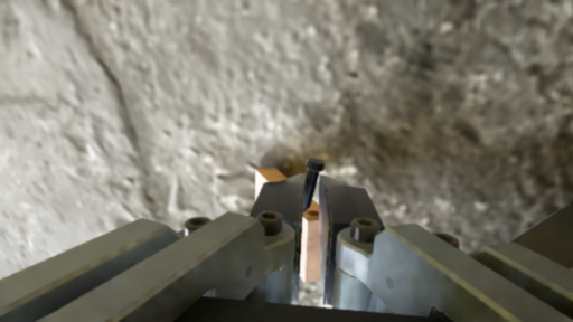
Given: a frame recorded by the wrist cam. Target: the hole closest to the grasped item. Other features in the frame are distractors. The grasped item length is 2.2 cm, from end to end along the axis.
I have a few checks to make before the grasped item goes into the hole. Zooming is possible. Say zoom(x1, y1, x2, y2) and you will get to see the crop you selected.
zoom(220, 110, 360, 250)
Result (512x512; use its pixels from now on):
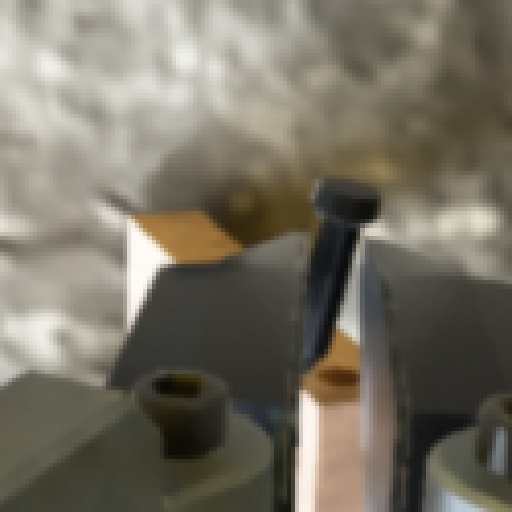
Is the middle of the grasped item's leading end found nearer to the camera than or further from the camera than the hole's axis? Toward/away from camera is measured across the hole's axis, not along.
nearer
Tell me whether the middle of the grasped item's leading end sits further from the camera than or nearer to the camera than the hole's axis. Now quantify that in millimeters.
9.7 mm nearer
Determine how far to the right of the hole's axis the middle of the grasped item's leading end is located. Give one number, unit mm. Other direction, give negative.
-4.2
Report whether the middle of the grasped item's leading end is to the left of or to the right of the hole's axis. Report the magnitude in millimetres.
4.2 mm left
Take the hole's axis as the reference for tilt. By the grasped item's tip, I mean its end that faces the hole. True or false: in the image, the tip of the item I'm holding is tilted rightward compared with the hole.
False
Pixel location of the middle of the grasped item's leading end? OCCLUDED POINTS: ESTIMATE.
[302, 372]
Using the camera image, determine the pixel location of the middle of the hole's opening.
[339, 376]
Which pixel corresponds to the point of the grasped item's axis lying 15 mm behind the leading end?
[334, 248]
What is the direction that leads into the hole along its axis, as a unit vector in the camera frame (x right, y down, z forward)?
[-0.03, 0.96, 0.28]
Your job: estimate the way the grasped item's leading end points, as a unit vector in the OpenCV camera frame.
[-0.21, 0.93, 0.30]
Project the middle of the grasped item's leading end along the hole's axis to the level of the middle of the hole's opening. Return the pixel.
[301, 411]
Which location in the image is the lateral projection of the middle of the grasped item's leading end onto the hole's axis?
[341, 339]
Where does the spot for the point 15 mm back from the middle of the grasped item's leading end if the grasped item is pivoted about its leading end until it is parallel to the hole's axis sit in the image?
[308, 244]
